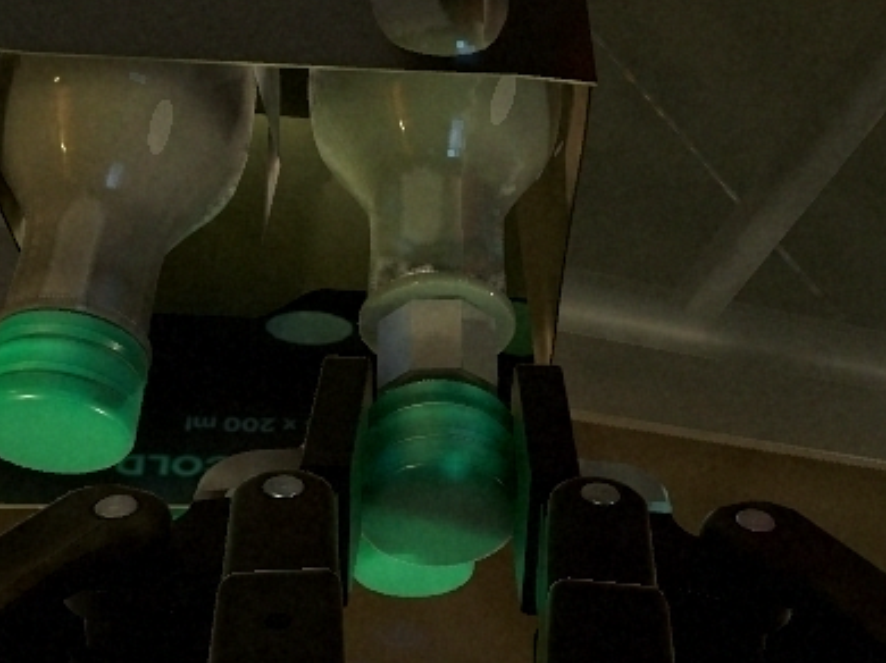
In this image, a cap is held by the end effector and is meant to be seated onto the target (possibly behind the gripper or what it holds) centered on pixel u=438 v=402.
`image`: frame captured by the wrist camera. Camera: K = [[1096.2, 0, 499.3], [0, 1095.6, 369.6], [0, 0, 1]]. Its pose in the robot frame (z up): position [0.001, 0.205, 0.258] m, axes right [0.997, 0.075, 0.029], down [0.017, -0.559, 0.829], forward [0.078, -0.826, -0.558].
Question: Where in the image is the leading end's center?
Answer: (438, 437)

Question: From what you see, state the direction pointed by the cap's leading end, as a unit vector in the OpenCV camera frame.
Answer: [-0.04, -0.67, 0.74]

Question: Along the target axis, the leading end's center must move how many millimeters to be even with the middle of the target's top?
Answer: 5.4 mm

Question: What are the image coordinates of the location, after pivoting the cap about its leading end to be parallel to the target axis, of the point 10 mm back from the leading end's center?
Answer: (438, 494)

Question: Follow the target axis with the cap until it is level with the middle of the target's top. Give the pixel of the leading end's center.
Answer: (438, 408)

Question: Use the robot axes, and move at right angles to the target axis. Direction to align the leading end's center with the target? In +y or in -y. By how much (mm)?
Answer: 1.9 mm +y

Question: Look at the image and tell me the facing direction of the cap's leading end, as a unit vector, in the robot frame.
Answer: [0.01, -0.24, -0.97]

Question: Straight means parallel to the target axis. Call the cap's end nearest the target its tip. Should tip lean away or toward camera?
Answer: toward

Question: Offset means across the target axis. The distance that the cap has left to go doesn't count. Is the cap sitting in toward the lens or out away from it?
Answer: out

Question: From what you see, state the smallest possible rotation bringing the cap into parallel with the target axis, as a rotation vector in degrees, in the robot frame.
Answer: [14, 0, 0]

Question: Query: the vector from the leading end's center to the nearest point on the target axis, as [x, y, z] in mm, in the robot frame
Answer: [-0.1, 1.9, 0.0]
